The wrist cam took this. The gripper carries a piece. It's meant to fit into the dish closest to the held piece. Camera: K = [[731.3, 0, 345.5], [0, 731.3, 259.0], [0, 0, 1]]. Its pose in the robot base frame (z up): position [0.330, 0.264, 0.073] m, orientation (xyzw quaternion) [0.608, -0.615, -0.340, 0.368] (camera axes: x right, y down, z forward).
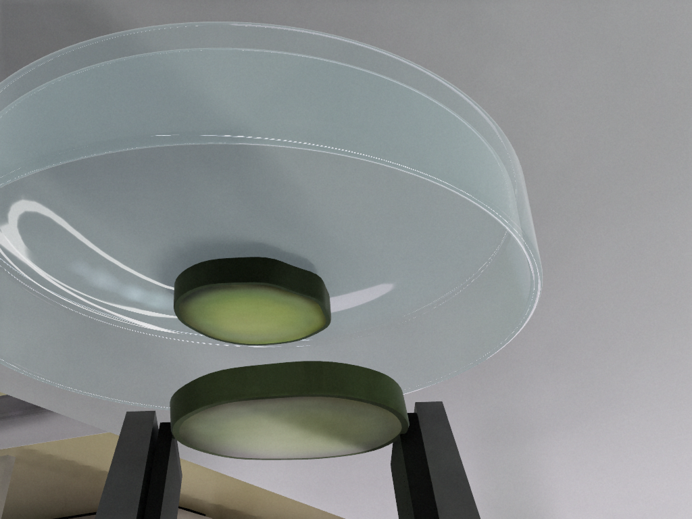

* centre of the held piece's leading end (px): [287, 403]
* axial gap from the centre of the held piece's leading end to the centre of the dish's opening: 18 mm
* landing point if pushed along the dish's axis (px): [287, 289]
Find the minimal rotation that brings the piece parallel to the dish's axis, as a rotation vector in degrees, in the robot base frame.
[0, 0, 0]
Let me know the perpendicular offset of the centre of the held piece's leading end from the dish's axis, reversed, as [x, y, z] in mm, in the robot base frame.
[-11.8, 7.6, 0.0]
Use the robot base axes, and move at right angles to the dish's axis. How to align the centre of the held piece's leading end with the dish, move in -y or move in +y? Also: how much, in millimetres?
8 mm +y
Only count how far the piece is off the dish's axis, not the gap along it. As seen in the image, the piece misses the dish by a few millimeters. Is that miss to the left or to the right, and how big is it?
To the right, 6 mm
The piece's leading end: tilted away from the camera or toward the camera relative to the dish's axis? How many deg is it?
0°
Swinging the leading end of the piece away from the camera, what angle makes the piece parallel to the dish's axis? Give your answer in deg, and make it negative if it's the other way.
0
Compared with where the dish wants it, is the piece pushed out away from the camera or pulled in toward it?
Pulled in
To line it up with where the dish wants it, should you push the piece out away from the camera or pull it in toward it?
Push out
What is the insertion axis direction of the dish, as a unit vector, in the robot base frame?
[0.00, 0.00, -1.00]
